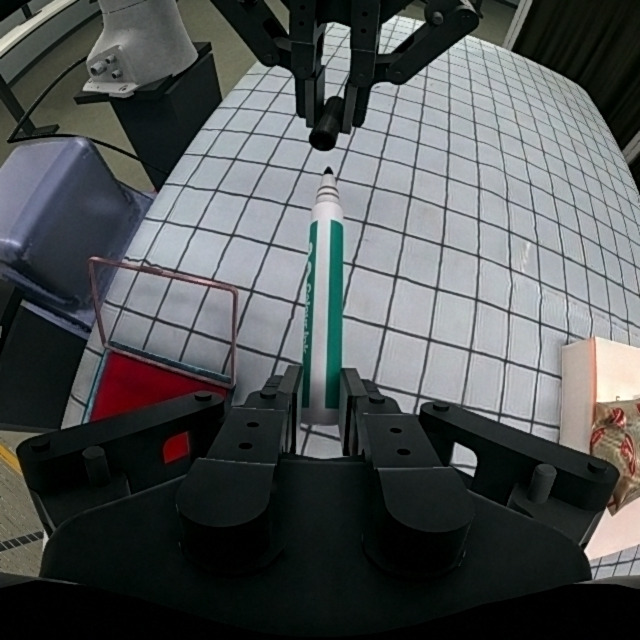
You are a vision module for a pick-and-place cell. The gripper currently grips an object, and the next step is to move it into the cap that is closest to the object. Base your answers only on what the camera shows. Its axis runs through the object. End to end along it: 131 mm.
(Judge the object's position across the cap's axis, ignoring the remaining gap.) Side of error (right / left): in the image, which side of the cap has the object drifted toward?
Right
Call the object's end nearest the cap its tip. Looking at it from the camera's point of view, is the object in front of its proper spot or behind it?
behind
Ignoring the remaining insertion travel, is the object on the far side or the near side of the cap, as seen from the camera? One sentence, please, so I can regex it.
It is on the far side.
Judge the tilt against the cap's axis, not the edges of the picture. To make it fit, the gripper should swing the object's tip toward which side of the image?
Right
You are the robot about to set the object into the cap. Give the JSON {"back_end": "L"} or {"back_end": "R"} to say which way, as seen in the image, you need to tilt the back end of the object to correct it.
{"back_end": "L"}
